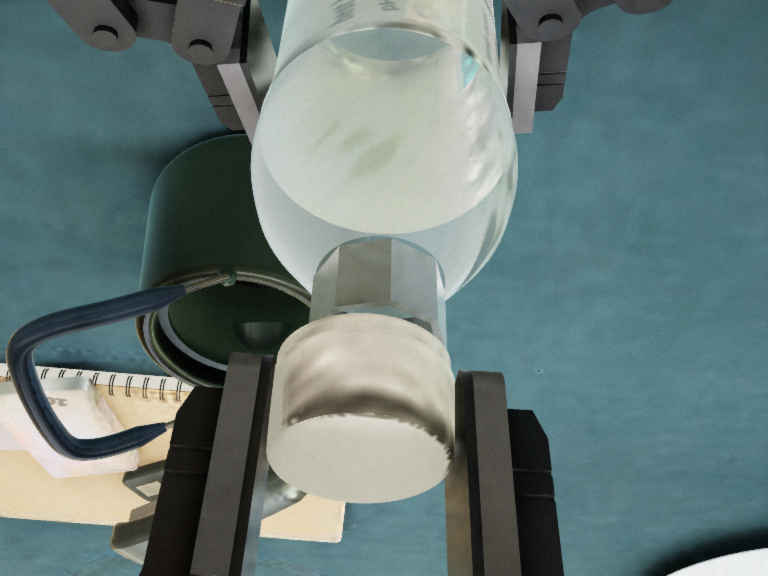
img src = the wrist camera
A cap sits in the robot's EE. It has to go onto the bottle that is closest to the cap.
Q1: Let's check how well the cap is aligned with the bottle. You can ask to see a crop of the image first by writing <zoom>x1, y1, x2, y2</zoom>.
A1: <zoom>210, 220, 510, 520</zoom>
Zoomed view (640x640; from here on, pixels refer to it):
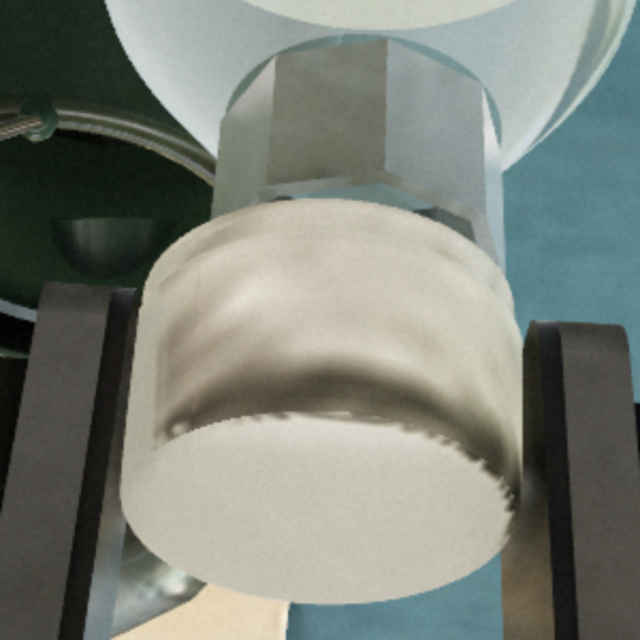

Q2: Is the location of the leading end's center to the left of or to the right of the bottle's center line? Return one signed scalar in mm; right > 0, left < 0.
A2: -2

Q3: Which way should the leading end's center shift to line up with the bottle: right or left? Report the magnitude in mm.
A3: Right, 2 mm

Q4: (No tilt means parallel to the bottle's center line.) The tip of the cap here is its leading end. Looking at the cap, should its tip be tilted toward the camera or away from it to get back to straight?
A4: away

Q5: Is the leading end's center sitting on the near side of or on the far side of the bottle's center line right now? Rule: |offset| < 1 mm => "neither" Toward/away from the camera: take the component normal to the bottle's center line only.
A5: Near side

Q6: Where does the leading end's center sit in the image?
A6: x=328, y=310

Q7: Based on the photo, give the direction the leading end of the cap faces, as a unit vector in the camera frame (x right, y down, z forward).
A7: [0.02, -0.77, 0.64]

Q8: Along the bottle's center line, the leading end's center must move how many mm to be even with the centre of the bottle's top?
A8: 8 mm

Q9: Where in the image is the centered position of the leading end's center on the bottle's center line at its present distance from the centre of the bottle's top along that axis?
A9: x=355, y=341

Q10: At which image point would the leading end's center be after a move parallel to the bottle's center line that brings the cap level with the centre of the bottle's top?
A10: x=332, y=238

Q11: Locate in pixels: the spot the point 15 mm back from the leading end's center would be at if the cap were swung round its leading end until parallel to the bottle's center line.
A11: x=320, y=468

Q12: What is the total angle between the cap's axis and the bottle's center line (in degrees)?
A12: 3°
